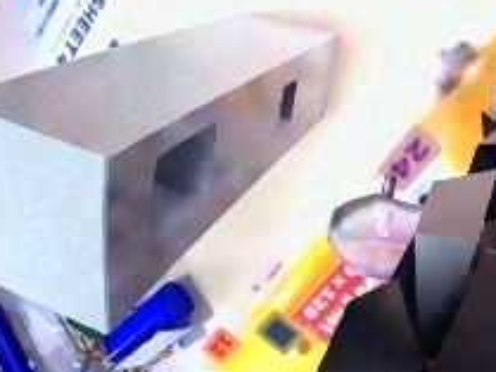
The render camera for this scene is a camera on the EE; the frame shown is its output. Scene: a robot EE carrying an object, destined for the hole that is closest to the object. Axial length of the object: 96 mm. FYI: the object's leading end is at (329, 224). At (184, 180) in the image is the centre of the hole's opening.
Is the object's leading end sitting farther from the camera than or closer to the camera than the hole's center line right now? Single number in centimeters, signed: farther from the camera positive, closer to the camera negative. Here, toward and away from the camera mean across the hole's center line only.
-0.63

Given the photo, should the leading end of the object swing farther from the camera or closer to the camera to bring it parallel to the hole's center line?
Farther

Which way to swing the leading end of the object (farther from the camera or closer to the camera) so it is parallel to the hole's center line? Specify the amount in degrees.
7 degrees farther

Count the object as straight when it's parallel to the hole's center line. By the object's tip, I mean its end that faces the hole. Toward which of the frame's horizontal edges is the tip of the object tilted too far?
Toward the bottom edge

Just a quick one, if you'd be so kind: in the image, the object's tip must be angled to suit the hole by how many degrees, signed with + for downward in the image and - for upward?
-4°
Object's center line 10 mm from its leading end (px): (377, 233)
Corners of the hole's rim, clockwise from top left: (153, 159), (218, 118), (209, 197), (149, 252)
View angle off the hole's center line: 67 degrees
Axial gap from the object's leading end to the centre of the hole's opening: 3.62 cm
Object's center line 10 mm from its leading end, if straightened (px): (376, 236)
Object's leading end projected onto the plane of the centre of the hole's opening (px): (174, 177)
